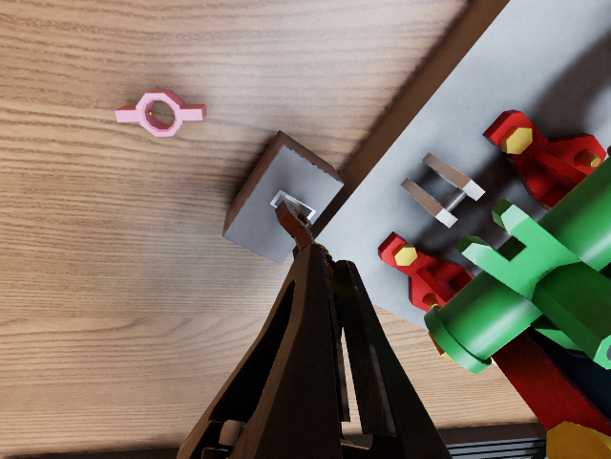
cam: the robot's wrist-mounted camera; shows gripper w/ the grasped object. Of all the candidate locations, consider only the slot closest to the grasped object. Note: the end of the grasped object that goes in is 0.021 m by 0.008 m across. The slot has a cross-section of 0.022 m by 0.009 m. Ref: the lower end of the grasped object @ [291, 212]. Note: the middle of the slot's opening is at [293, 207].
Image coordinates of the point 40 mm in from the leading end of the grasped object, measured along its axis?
[304, 241]
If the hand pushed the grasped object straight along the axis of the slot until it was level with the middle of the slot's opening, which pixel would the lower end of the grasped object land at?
[290, 211]
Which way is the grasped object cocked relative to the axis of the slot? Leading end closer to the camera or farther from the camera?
Farther
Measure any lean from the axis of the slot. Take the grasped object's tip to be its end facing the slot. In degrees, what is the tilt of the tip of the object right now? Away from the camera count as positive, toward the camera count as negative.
+6°
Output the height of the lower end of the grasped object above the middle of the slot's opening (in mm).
1.4 mm
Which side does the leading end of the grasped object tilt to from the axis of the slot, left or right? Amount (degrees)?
Left, 5 degrees
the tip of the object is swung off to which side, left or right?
left
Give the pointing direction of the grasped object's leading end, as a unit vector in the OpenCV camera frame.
[-0.21, -0.39, 0.90]
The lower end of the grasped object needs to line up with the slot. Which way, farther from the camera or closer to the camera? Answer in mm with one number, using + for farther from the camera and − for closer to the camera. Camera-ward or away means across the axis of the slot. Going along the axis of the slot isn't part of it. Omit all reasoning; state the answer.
-2.2
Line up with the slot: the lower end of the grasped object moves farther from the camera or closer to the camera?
Closer
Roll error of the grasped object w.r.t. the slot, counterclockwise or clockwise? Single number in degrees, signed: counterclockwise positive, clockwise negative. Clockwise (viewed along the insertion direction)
-8
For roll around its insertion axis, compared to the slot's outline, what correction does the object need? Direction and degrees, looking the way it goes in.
Counterclockwise 8°
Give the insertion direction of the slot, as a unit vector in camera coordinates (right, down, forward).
[-0.13, -0.50, 0.85]
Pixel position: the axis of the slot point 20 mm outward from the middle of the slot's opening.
[297, 224]
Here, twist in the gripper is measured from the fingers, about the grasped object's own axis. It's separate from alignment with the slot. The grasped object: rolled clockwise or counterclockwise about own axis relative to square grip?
Clockwise
